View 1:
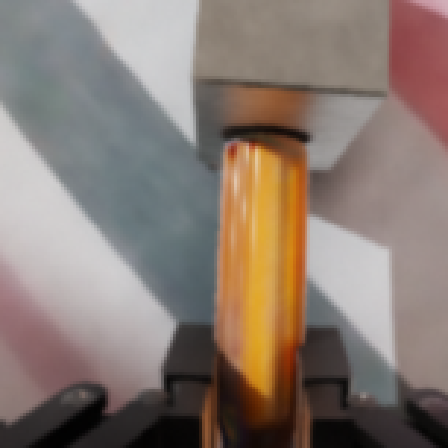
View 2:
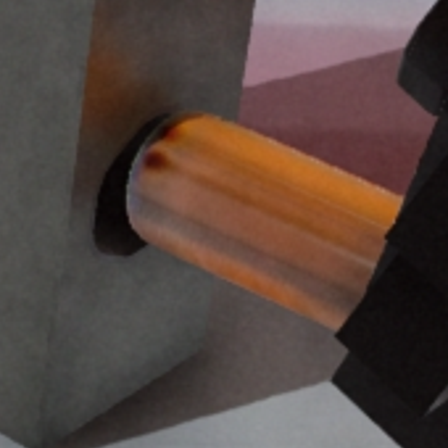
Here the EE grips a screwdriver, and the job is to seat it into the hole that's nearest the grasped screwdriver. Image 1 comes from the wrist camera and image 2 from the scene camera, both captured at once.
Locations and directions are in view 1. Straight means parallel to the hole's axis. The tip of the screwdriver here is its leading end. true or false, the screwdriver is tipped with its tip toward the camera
false
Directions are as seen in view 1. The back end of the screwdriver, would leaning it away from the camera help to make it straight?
Yes
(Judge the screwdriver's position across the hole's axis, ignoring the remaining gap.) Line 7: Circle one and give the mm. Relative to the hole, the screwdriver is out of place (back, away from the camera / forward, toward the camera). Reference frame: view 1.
Forward, toward the camera, 2.8 mm
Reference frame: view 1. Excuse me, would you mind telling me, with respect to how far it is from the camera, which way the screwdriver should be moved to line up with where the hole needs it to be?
Farther from the camera
